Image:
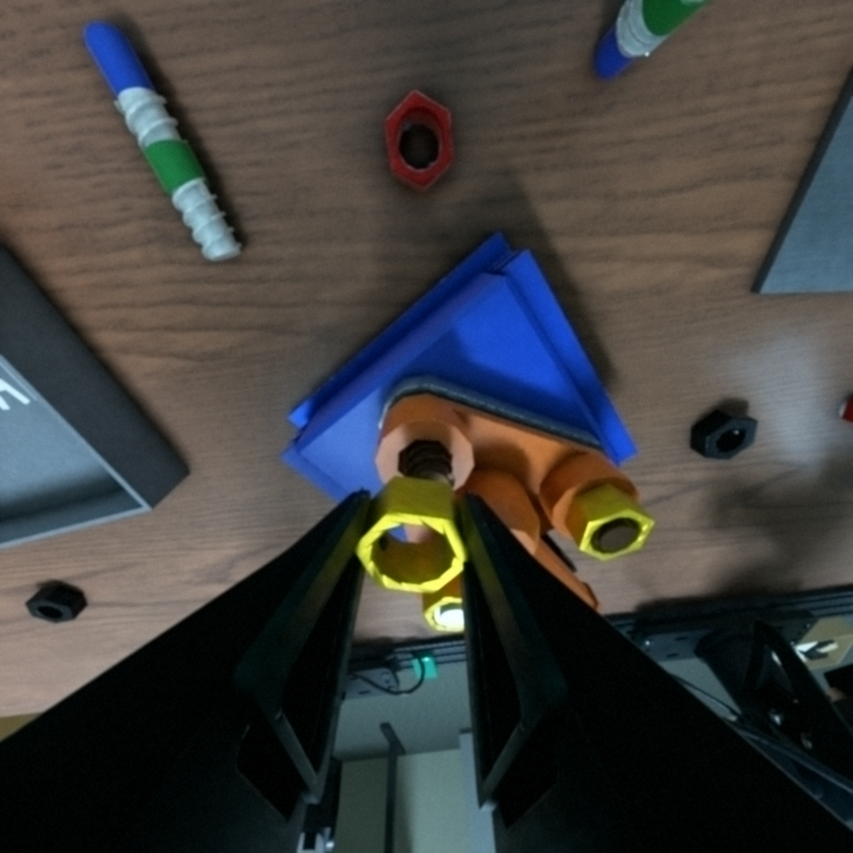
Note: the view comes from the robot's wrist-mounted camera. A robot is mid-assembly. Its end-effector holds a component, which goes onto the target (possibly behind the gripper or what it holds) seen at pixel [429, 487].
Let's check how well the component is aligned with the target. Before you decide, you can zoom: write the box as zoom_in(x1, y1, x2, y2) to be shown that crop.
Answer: zoom_in(310, 460, 470, 620)
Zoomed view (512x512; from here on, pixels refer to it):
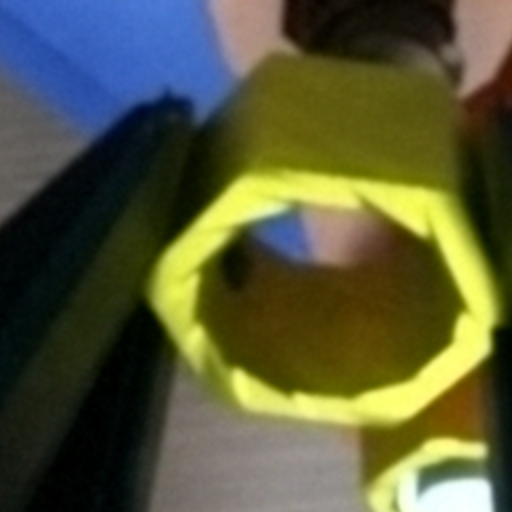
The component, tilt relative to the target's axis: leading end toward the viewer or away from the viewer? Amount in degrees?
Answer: Away, 4°
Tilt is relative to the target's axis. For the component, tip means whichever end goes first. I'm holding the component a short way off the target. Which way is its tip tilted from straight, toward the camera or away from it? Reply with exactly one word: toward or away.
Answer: away
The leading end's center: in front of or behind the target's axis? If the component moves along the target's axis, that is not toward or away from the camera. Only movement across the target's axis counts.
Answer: In front
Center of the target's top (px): (382, 89)
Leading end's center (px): (336, 179)
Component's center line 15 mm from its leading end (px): (329, 297)
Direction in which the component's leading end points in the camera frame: [0.01, -0.42, 0.91]
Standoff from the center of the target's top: 16.5 mm
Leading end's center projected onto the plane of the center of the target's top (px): (335, 74)
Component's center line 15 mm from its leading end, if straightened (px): (338, 305)
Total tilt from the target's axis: 5°
